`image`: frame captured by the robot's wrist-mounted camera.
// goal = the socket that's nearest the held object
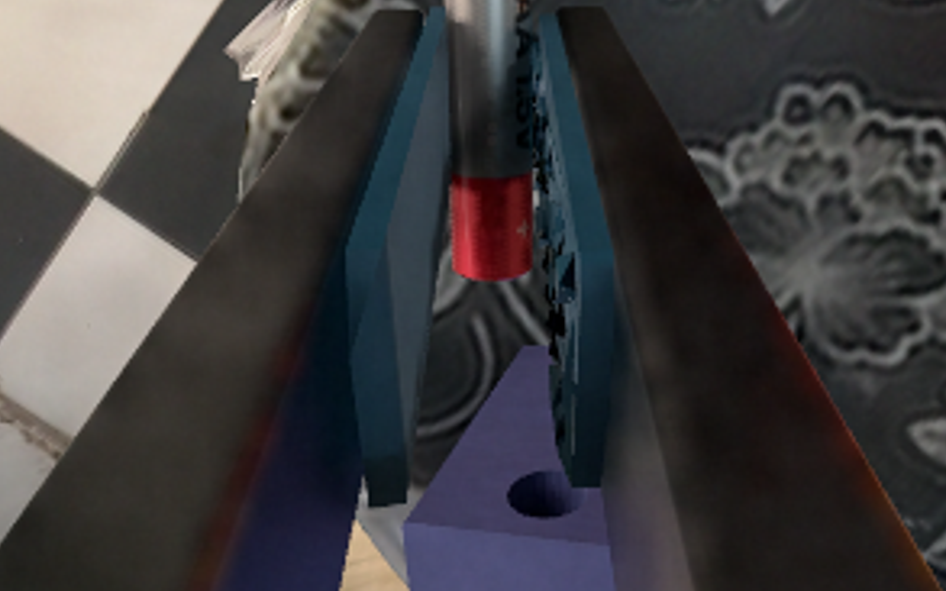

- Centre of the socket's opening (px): (547, 493)
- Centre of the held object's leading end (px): (492, 275)
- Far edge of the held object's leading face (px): (492, 261)
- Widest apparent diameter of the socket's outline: 81 px
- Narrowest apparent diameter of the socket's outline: 48 px
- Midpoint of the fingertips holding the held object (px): (491, 85)
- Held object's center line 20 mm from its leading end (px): (490, 120)
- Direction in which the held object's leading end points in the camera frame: [0.01, 0.98, 0.19]
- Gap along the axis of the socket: 31.3 mm
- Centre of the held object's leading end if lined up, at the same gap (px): (526, 268)
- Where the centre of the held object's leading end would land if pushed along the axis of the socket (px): (515, 504)
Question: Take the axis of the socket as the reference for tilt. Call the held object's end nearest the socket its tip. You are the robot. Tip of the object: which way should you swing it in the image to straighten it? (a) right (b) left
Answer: a
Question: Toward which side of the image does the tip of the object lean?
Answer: Left
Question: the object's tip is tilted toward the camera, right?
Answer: no
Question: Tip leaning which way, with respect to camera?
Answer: Away from the camera.
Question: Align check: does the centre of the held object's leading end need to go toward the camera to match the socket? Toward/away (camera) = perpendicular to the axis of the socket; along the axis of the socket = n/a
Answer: No
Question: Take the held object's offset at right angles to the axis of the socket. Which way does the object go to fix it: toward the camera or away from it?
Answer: Away from the camera, 1.9 mm.
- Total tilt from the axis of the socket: 6°
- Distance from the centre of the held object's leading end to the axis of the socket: 4.8 mm
